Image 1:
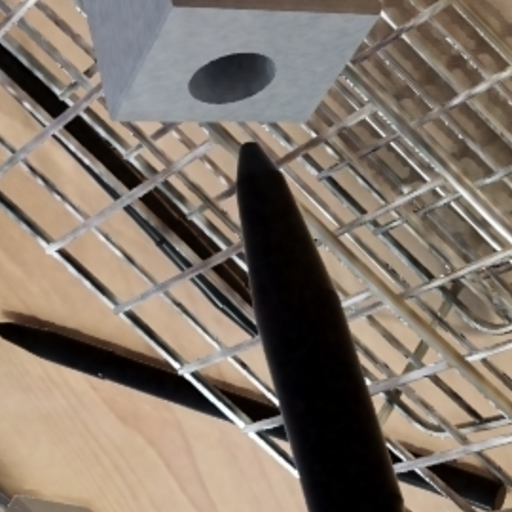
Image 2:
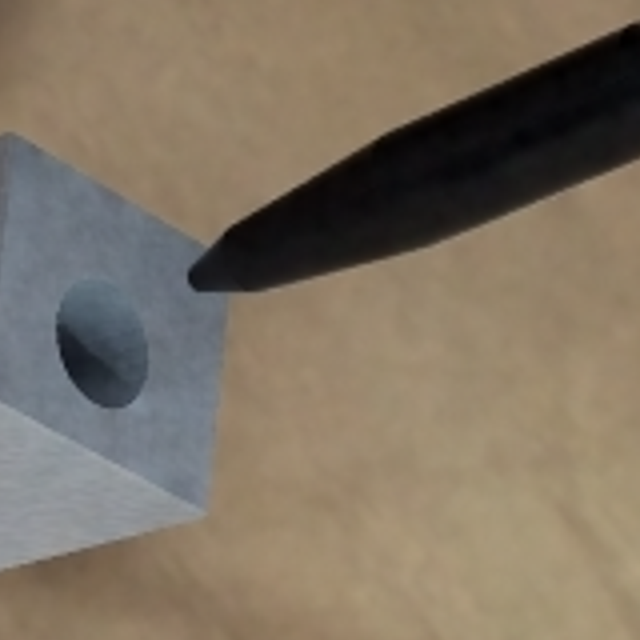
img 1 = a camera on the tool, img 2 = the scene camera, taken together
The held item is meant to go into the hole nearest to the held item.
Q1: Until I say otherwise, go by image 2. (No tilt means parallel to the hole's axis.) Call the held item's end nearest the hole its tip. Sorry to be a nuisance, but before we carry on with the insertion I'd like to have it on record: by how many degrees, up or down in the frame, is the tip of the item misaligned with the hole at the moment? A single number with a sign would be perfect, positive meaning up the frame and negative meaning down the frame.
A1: -5°
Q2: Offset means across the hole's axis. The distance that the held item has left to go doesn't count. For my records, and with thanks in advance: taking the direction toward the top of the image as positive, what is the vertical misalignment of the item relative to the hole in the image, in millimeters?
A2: +2.3 mm
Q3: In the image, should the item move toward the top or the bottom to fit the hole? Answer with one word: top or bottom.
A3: bottom
